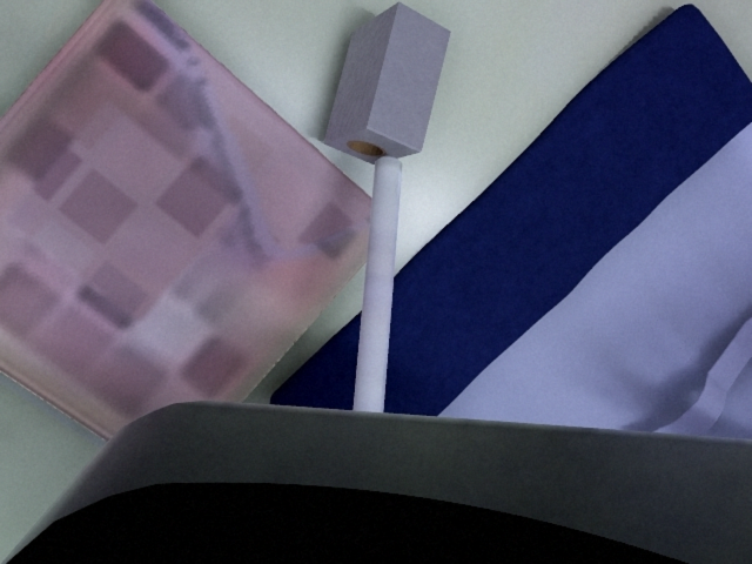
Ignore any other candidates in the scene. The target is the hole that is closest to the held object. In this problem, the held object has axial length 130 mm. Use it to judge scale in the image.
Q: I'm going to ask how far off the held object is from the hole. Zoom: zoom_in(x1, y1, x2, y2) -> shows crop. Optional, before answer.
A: zoom_in(330, 100, 480, 250)
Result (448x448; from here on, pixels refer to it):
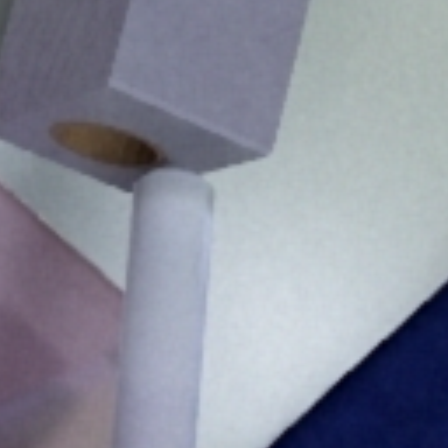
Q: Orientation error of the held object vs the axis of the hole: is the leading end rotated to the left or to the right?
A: Left
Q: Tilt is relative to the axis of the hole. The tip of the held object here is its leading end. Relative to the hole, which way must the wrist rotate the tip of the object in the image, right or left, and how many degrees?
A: Right, 8 degrees
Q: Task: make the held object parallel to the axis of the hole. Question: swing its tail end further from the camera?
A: Yes
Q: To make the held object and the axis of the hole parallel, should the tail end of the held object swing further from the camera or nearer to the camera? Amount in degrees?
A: Further, 9°
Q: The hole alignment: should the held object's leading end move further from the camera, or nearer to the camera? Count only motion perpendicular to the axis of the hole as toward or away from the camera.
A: Further
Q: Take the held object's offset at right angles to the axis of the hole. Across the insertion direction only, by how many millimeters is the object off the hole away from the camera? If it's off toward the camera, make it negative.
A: -4 mm
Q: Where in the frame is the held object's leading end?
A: [175, 178]
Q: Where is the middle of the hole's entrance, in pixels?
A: [108, 145]
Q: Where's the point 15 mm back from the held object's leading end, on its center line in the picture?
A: [162, 336]
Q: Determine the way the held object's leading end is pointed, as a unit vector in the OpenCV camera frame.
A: [0.08, -0.96, 0.25]
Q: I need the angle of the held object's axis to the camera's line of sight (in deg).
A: 65°
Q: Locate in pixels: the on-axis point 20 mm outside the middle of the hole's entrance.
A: [55, 353]
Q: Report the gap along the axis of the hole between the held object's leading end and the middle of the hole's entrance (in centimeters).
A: 0.3 cm
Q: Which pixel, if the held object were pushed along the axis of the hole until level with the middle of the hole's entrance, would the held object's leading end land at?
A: [182, 149]
